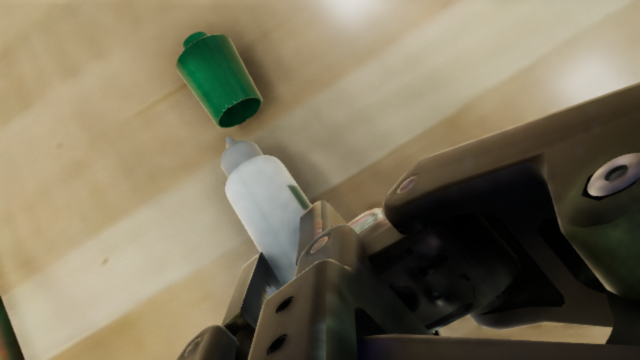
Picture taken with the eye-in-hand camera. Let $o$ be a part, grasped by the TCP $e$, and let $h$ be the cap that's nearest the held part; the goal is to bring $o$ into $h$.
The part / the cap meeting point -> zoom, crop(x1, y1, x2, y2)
crop(160, 50, 400, 290)
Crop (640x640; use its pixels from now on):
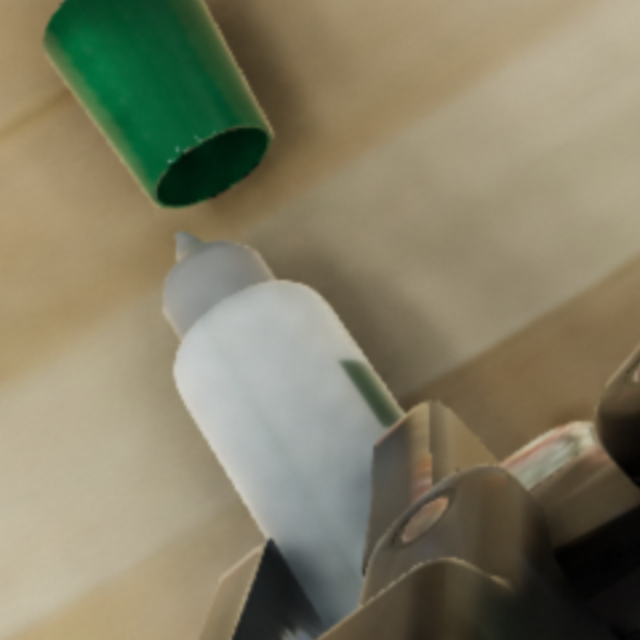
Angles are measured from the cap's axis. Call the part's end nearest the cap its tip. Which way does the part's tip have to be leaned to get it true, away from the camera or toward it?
Toward
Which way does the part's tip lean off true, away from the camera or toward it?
Away
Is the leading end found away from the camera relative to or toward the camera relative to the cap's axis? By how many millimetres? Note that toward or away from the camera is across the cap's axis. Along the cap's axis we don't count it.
away, 0.3 mm
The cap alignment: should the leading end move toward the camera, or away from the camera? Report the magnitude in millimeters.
toward, 0.3 mm
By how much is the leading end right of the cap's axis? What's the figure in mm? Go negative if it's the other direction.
-6.7
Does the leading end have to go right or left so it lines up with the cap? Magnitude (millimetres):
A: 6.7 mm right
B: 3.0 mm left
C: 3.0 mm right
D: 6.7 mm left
A
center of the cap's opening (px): [212, 167]
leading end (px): [180, 234]
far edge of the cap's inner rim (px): [225, 189]
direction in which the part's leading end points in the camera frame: [-0.52, -0.72, 0.47]
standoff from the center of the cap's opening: 4.6 mm
